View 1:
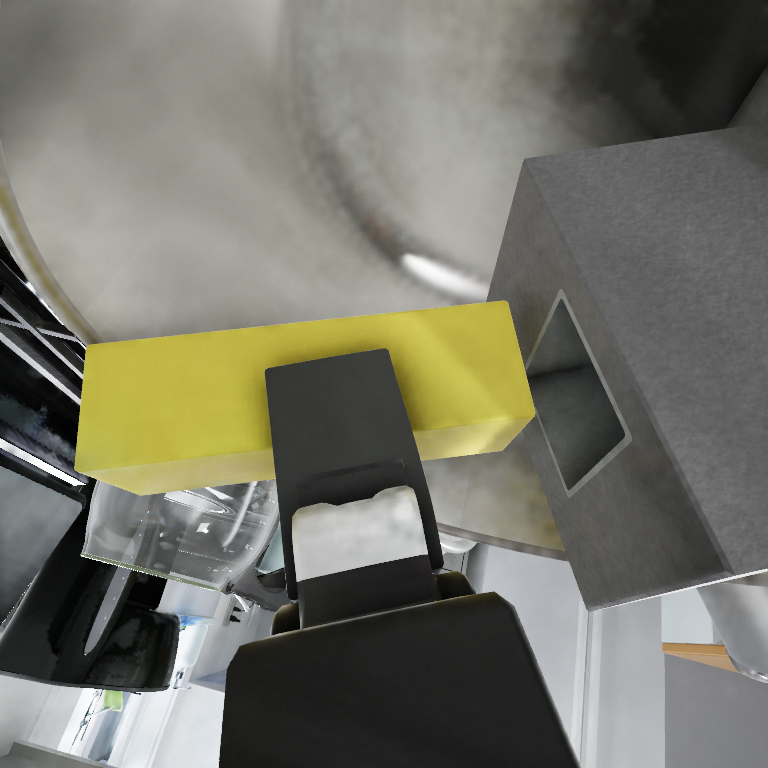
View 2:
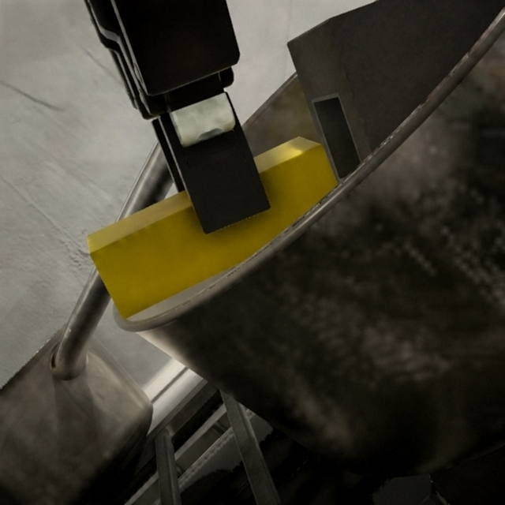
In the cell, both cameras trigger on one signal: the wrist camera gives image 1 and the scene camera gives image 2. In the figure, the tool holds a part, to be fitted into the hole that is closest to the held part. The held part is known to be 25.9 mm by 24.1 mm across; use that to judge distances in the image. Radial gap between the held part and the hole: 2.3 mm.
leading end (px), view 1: [505, 380]
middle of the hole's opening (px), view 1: [565, 400]
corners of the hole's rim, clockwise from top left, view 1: [561, 296], [626, 435], [568, 491], [523, 376]
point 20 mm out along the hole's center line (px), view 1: [468, 418]
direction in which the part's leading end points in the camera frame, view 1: [0.99, -0.11, 0.06]
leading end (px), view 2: [323, 172]
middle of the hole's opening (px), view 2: [338, 140]
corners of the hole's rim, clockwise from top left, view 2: [313, 102], [338, 96], [367, 181], [339, 179]
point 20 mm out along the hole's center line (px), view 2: [284, 161]
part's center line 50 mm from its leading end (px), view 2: [188, 236]
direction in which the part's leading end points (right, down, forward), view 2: [0.89, -0.43, 0.11]
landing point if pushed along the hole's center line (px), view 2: [348, 162]
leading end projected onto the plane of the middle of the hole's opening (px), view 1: [548, 372]

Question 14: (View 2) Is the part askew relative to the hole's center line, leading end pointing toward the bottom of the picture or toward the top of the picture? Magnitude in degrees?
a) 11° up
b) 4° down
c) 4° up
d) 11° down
c

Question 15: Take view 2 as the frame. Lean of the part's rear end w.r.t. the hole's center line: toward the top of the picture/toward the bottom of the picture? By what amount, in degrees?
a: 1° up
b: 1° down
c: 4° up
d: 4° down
d

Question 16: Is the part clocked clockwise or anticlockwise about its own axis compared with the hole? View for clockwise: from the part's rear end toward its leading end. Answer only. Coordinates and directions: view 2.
clockwise

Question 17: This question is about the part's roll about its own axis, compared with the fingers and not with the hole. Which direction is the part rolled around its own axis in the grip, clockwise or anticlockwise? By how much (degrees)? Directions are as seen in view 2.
clockwise, 7°

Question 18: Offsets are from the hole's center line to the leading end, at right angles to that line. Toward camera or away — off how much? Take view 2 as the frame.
1 mm toward the camera.

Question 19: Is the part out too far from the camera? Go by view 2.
No

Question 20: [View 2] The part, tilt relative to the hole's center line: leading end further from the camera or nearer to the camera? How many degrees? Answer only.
nearer, 1°
